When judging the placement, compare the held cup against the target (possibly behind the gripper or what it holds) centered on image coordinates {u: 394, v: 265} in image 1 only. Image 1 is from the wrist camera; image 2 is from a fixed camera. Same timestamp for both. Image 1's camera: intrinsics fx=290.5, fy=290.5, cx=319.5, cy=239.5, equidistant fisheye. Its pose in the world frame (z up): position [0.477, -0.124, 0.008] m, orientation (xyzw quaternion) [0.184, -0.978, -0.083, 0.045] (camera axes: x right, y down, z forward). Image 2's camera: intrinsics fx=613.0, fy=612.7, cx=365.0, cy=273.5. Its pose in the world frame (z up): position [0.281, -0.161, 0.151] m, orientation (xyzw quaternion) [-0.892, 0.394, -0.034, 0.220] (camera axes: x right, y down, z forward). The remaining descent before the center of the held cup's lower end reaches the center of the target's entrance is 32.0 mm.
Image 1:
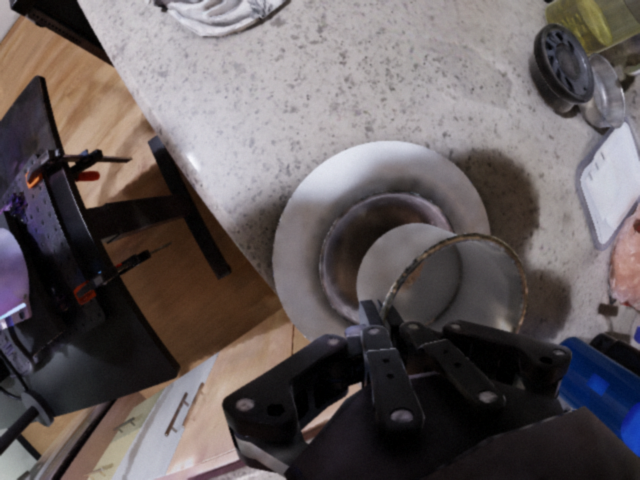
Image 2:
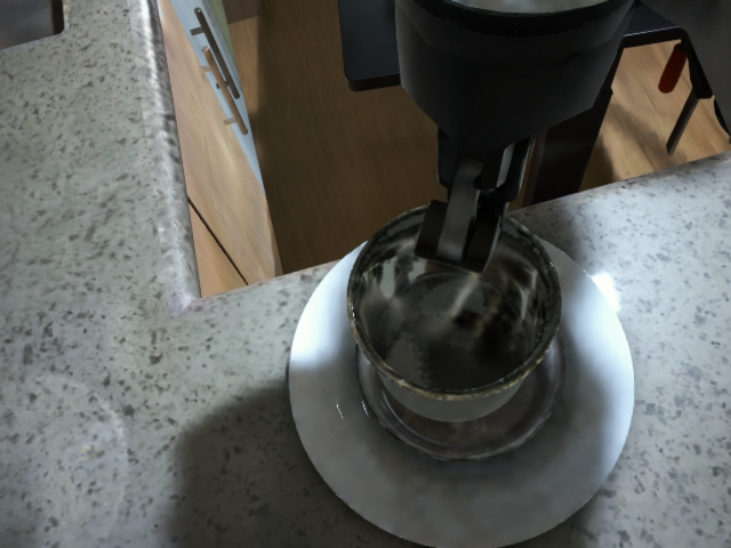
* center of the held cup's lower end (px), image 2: (450,344)
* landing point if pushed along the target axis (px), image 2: (449,359)
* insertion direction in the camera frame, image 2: [0.11, 0.42, 0.90]
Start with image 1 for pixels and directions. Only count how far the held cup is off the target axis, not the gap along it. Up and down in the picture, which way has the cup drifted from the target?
Down
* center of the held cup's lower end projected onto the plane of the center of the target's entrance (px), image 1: (399,269)
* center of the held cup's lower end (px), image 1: (412,280)
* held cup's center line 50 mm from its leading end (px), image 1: (440,304)
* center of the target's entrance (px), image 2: (458,354)
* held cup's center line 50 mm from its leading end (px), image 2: (451,314)
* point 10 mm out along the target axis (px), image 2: (458,349)
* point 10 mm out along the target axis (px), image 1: (397,268)
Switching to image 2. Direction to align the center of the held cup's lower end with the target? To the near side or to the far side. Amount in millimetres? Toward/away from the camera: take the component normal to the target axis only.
far side, 4.1 mm
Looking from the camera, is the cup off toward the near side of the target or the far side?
Near side
